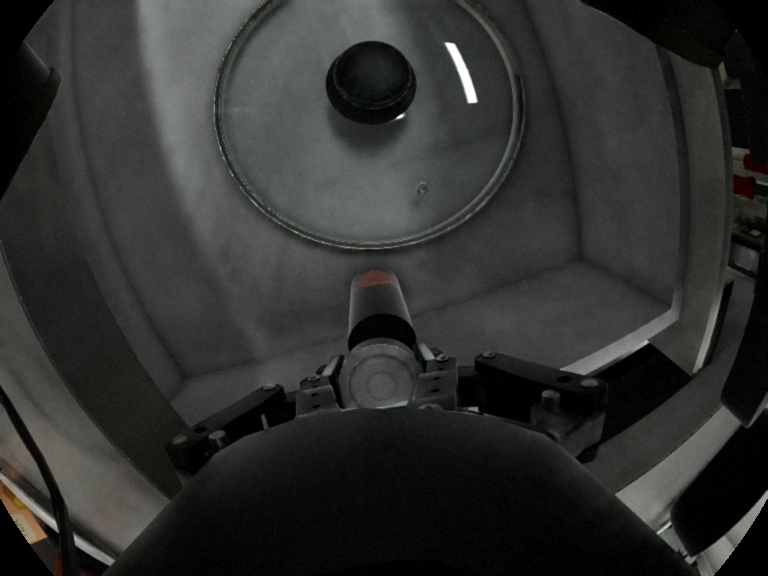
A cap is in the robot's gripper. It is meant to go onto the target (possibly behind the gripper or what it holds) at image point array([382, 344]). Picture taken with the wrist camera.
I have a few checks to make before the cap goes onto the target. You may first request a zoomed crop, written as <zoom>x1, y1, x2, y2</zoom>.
<zoom>300, 280, 450, 430</zoom>
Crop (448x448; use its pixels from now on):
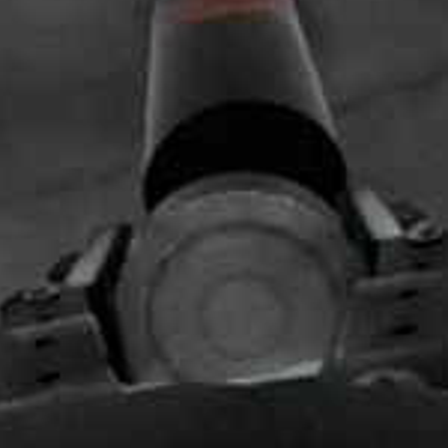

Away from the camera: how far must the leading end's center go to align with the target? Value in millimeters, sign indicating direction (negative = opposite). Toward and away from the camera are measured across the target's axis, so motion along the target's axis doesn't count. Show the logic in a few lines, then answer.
Leading end at (242, 288), target at (246, 191)
Gap along the axis ≈ 29.4 mm
Pushed straight on, it lands at (232, 194)
Its miss has a component of 0.6 px away from the camera
Scale that way ≈ 4.29 px/mm
Offset = 0.6 / 4.29 = 0.1 mm
Final answer: -0.1

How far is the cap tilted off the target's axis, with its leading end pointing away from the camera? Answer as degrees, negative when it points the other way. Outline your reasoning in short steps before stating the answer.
If it were straight, the cap would be seen about 39° from end-on
It's seen about 21° from end-on
Its tail end leans 39 - 21 = 18° towards the camera, so its leading end points away from the camera
Final answer: 18

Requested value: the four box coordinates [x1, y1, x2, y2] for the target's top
[143, 100, 347, 272]

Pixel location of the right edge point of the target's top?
(348, 178)

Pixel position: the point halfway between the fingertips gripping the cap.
(242, 255)

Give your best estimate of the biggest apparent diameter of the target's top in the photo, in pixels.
206 px

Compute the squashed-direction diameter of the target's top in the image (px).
171 px

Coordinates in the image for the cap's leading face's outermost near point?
(229, 173)

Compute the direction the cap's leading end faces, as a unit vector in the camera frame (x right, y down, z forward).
[-0.02, -0.07, 1.00]

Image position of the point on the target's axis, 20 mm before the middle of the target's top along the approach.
(254, 252)

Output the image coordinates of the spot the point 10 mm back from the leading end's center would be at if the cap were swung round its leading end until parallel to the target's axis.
(247, 327)

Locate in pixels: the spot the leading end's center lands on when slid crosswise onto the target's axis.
(258, 286)
